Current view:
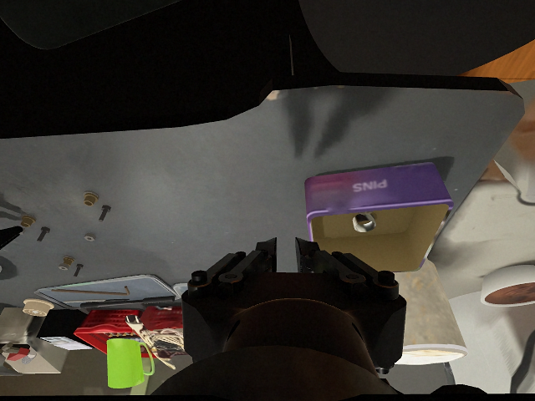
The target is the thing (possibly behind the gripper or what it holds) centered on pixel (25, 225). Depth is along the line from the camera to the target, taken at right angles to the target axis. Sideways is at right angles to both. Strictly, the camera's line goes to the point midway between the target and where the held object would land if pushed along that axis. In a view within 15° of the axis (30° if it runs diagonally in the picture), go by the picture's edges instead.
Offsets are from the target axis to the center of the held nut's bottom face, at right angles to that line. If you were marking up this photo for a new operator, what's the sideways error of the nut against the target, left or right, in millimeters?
Left, 3 mm

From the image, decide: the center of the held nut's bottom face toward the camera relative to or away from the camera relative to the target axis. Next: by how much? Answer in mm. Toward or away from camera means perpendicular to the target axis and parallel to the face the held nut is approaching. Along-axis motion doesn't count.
Hard to tell from this view: probably between 4 mm away and 16 mm away. A closer look or another angle would help.

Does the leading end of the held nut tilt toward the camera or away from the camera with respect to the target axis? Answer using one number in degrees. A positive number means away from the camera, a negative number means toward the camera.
-4

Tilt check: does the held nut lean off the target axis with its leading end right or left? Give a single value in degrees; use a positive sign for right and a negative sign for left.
+2

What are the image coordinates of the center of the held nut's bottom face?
(19, 228)

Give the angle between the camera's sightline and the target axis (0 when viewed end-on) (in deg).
65°

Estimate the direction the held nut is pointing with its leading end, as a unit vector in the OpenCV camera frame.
[0.09, -0.78, 0.61]

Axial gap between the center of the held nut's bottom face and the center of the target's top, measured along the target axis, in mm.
3 mm

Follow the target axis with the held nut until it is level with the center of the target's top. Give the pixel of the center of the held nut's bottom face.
(21, 226)
